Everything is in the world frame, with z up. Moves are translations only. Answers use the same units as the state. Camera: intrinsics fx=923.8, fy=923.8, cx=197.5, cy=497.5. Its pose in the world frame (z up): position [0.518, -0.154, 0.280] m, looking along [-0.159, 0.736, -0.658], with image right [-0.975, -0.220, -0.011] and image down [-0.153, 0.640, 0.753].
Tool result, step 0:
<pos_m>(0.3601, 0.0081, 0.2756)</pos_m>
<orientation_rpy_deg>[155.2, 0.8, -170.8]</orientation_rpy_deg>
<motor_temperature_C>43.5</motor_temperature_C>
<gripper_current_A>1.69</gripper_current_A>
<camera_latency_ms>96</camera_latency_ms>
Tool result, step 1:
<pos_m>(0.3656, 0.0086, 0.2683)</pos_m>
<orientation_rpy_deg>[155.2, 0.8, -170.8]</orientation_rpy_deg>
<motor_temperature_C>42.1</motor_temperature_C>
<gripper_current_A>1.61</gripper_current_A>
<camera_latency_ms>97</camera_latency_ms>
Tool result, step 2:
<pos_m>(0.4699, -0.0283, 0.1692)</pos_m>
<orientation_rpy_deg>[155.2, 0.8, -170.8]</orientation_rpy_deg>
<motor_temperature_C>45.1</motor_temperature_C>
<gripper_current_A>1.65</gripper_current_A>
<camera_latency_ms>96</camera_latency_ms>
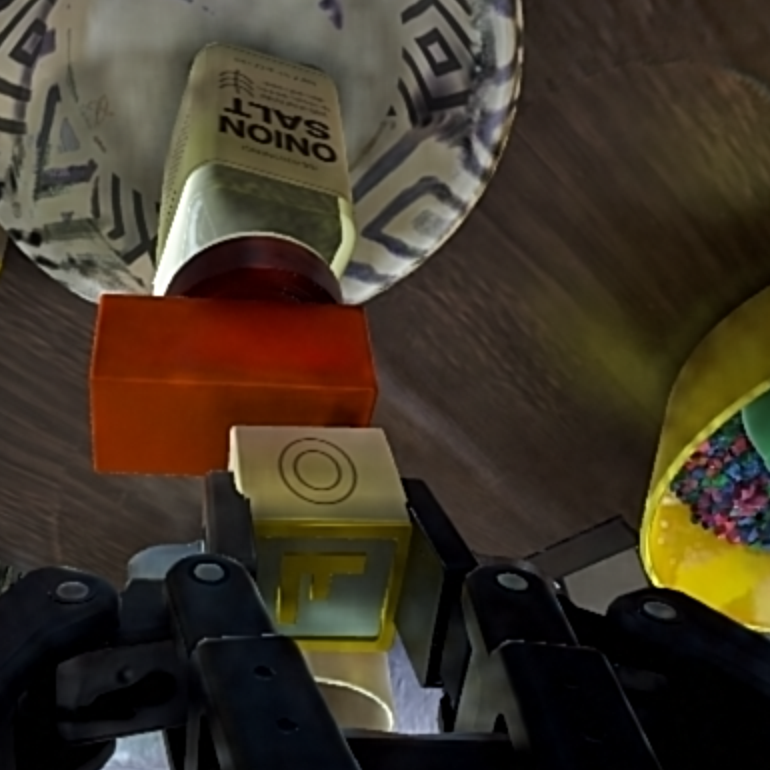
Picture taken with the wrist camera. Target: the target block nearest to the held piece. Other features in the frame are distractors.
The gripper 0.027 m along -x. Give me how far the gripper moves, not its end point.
(-0.0270, 0.0000, 0.0000)
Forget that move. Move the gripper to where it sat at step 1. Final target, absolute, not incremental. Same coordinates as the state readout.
(0.3656, 0.0086, 0.2683)
